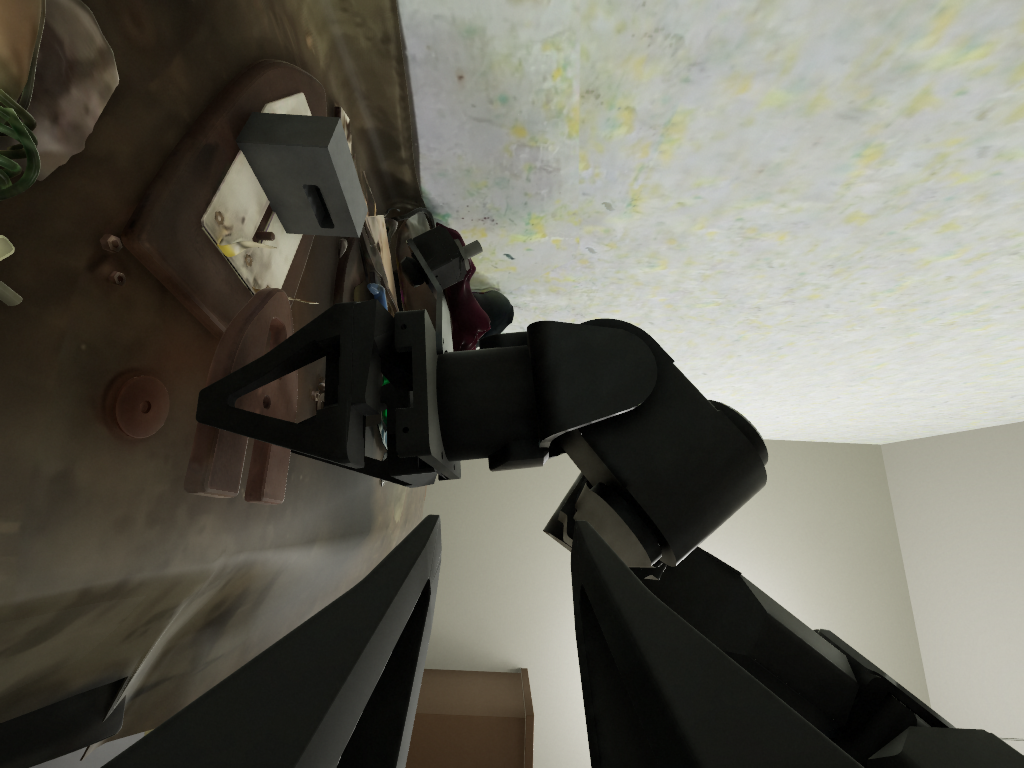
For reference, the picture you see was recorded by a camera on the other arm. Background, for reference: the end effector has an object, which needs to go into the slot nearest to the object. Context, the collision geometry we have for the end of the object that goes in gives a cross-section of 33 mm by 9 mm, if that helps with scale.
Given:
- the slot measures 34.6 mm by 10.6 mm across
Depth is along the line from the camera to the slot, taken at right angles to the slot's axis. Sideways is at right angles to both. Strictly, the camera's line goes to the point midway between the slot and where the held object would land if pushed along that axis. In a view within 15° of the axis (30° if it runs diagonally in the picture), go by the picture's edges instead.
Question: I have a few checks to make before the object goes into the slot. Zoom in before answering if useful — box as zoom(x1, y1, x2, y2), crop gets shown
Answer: zoom(40, 170, 440, 570)
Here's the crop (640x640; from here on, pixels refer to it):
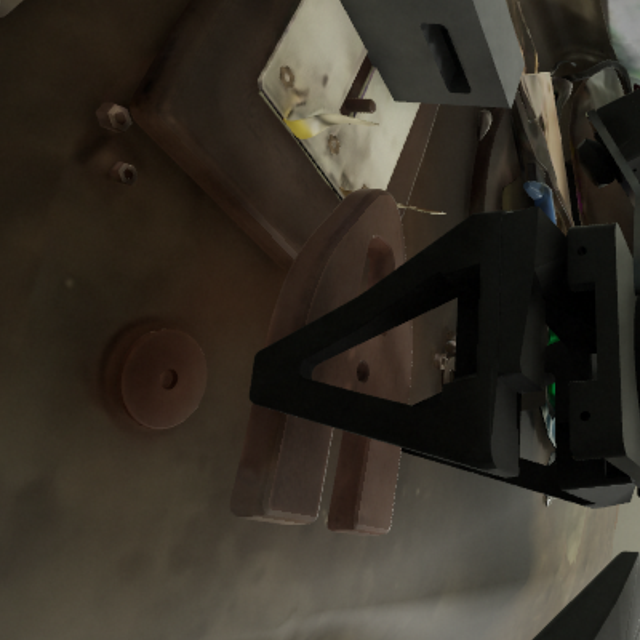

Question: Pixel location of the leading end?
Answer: (380, 193)

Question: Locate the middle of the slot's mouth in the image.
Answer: (447, 60)

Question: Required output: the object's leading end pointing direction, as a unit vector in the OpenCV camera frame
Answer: [-0.03, -0.94, 0.34]

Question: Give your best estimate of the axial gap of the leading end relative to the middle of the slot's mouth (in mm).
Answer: 75.6

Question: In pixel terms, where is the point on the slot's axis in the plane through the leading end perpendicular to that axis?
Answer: (393, 198)

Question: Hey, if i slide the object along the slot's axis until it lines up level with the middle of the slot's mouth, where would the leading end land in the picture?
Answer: (435, 55)

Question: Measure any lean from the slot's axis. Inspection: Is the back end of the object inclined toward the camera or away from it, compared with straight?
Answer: The back end is inclined 5° away from the camera.

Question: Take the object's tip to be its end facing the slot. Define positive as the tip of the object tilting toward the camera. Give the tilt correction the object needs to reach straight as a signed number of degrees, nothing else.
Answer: -5

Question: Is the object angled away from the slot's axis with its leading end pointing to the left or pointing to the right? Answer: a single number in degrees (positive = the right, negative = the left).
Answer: -9

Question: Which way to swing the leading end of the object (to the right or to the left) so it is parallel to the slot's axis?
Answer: right

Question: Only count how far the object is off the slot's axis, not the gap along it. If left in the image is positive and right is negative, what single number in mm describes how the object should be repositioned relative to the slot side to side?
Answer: -4.5 mm

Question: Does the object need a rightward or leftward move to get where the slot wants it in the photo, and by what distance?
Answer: Rightward, 4.5 mm
